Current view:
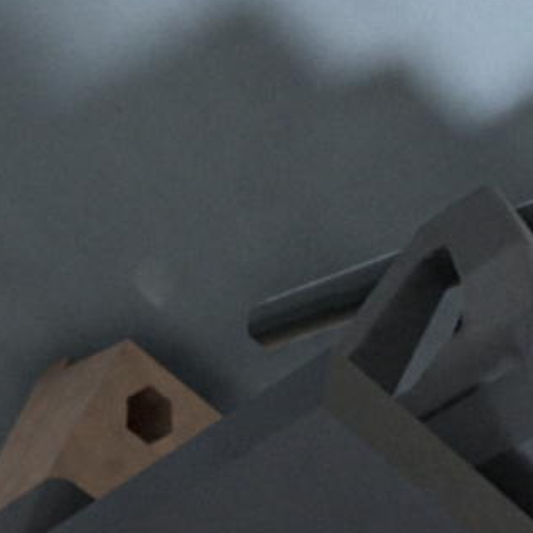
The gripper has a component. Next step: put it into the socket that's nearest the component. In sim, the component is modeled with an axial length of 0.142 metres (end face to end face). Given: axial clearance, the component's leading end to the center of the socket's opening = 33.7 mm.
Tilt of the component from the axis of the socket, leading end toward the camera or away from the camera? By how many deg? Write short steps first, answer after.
Leading end at (264, 325)
20 mm back along its center line: (337, 299)
If it were straight, that would be at (341, 292)
The difference has a component of 6.5 px toward the camera
At about 4.29 px/mm, that's 6.5 / 4.29 = 1.5 mm
Its rear end leans asin(1.5 / 20) = 4° that way, so its leading end points away from the camera
So: 4° away
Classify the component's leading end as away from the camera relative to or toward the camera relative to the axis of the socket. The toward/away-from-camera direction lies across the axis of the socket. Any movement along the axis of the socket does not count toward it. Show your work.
Leading end at (264, 325), socket at (149, 415)
Gap along the axis ≈ 33.7 mm
Pushed straight in, it lands at (149, 376)
Its miss has a component of 14.5 px away from the camera
Scale that way ≈ 4.52 px/mm
Offset = 14.5 / 4.52 = 3.2 mm
So: away
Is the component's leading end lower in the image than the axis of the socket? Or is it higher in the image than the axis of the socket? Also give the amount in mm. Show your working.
Leading end at (264, 325), socket at (149, 415)
Gap along the axis ≈ 33.7 mm
Pushed straight in, it lands at (149, 376)
Its miss has a component of 35.8 px up in the image
Scale that way ≈ 5.37 px/mm
Offset = 35.8 / 5.37 = 6.7 mm
So: 6.7 mm higher
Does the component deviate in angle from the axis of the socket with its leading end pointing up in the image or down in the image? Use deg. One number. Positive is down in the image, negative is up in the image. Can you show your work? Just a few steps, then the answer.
Leading end at (264, 325)
20 mm back along its center line: (337, 299)
If it were straight, that would be at (341, 292)
The difference has a component of 5.7 px down in the image
At about 6.04 px/mm, that's 5.7 / 6.04 = 0.9 mm
Its rear end leans asin(0.9 / 20) = 3° that way, so its leading end points up in the image
So: -3
